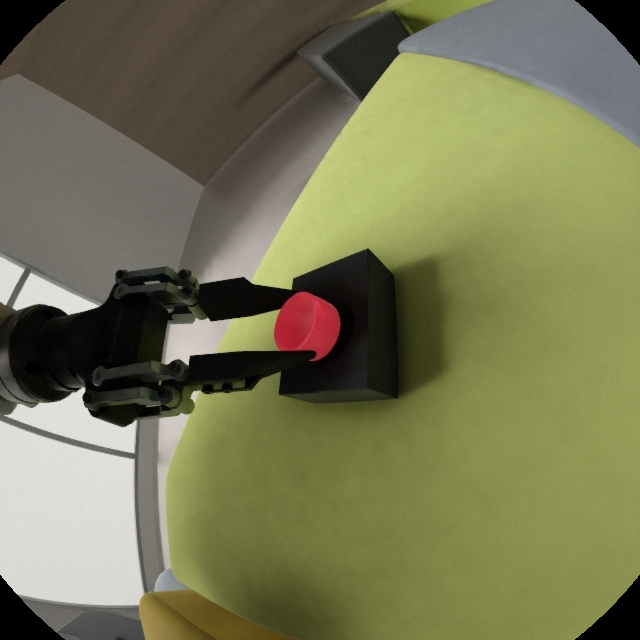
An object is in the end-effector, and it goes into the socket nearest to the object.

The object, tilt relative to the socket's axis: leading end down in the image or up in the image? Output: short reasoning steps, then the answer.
Leading end at [319, 332]
10 mm back along its center line: [305, 326]
If it were straight, that would be at [306, 325]
The difference has a component of 1.4 px down in the image
At about 2.0 px/mm, that's 1.4 / 2.0 = 0.7 mm
Its rear end leans asin(0.7 / 10) = 4° that way, so its leading end points up in the image
So: up

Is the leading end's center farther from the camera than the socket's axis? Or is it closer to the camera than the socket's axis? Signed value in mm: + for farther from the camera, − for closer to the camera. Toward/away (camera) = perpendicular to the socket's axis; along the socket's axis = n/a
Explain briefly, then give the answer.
Leading end at [319, 332], socket at [325, 330]
Gap along the axis ≈ 1.4 mm
Pushed straight in, it lands at [321, 333]
Its miss has a component of 2.5 px farther from the camera
Scale that way ≈ 1.35 px/mm
Offset = 2.5 / 1.35 = 1.9 mm
So: 1.9
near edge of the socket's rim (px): [348, 342]
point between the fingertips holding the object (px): [314, 323]
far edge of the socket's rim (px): [306, 319]
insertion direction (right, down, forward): [0.63, 0.36, 0.69]
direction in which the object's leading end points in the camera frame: [0.70, 0.32, 0.64]
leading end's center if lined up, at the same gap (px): [324, 329]
